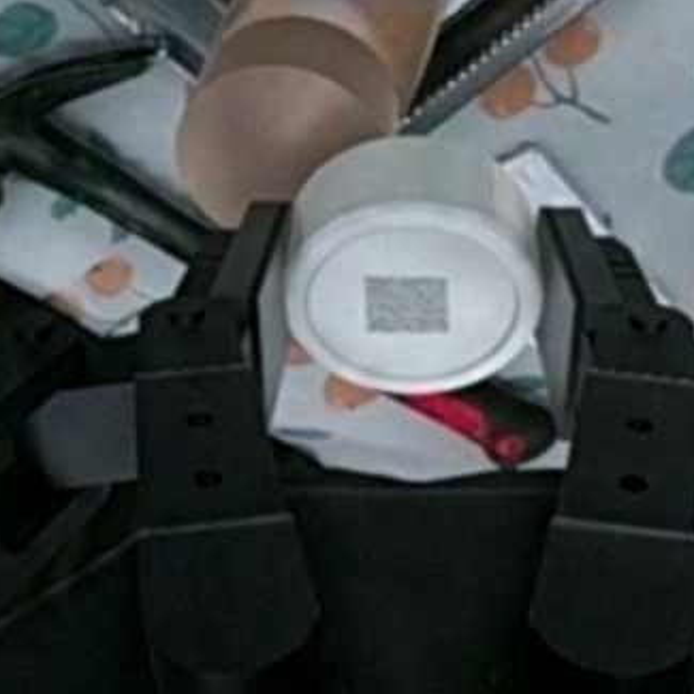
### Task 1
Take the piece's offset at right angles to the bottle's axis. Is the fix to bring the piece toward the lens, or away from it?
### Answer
Toward the lens, 7.4 mm.
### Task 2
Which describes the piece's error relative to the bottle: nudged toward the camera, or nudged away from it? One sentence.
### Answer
It's nudged away from the camera.
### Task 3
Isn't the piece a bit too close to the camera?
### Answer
No
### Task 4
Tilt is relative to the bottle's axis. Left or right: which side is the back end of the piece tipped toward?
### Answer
Right
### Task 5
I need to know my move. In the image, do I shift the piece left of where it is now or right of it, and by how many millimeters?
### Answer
Left of it, 23.9 mm
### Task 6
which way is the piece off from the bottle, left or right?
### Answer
right
